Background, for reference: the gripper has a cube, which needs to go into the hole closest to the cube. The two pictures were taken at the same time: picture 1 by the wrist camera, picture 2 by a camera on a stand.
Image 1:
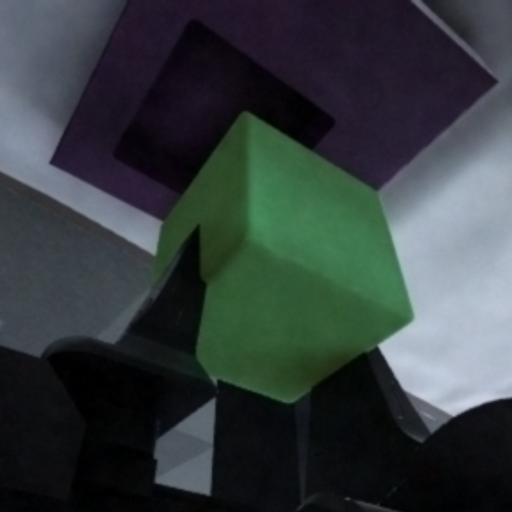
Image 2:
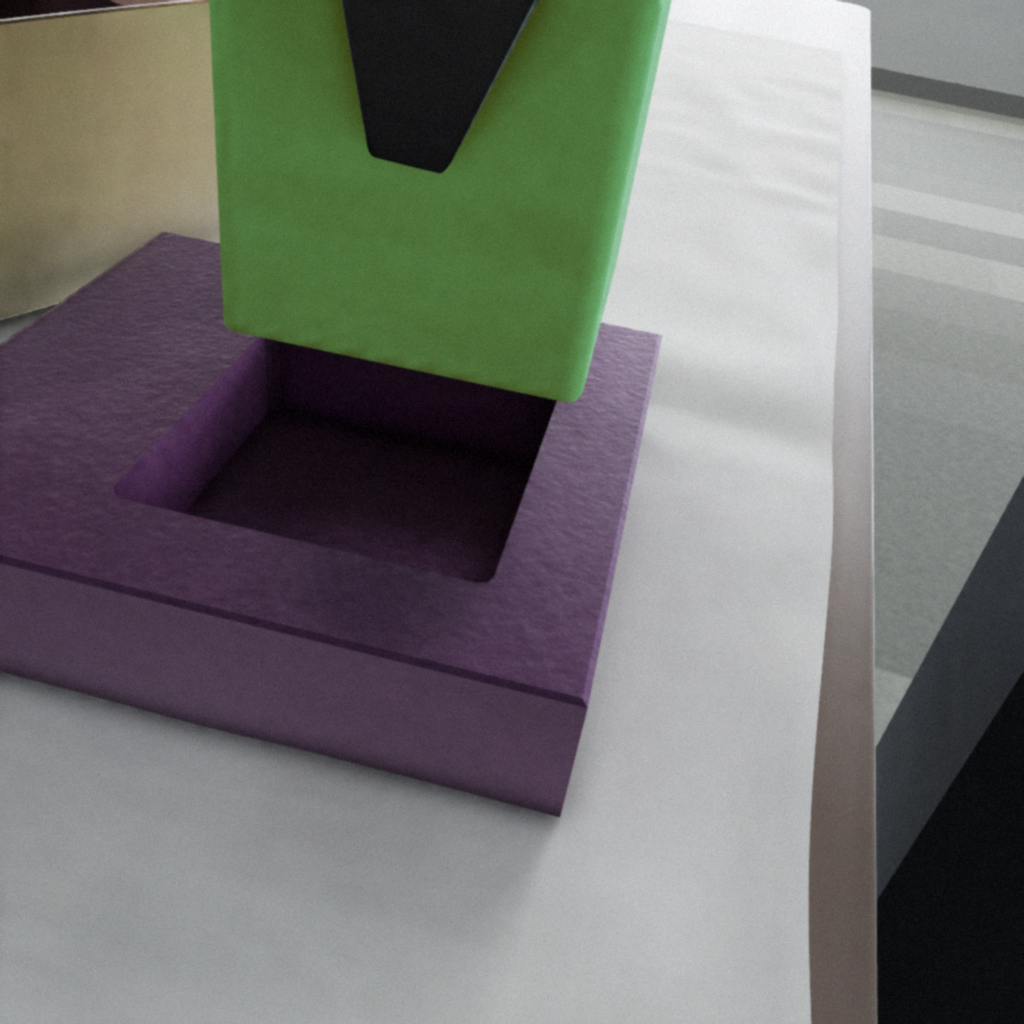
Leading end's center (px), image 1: [266, 209]
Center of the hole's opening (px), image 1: [220, 139]
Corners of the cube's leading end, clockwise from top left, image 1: [243, 107], [380, 191], [282, 282], [159, 225]
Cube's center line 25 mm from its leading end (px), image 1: [268, 255]
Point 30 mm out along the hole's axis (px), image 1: [216, 187]
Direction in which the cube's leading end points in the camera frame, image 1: [0.01, -0.74, 0.67]
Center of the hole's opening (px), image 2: [361, 435]
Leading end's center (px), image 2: [441, 298]
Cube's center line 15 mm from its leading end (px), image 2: [448, 220]
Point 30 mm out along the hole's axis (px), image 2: [366, 276]
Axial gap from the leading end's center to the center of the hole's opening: 0.0164 m
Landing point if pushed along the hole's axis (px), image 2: [434, 376]
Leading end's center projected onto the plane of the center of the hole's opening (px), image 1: [265, 183]

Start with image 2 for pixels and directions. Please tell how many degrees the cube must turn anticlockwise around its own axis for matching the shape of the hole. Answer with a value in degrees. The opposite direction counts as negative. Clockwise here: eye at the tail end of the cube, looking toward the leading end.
-2

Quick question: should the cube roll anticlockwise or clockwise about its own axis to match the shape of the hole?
Clockwise

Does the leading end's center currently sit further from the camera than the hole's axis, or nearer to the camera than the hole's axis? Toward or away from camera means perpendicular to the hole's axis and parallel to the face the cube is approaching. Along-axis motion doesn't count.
Further

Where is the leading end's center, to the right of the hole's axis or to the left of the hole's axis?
Right

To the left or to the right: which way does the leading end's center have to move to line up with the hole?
Left

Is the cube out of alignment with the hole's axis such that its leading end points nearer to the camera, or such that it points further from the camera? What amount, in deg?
1 degree nearer

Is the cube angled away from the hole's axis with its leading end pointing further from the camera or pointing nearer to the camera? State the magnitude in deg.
1 degree nearer

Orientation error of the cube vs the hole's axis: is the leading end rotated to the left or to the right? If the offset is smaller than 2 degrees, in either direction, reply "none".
none

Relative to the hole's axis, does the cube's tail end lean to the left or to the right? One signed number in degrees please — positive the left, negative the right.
-1

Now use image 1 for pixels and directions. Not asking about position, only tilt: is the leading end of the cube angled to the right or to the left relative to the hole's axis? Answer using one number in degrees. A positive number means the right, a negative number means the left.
0

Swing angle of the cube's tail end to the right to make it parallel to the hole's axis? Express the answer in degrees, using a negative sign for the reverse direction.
0
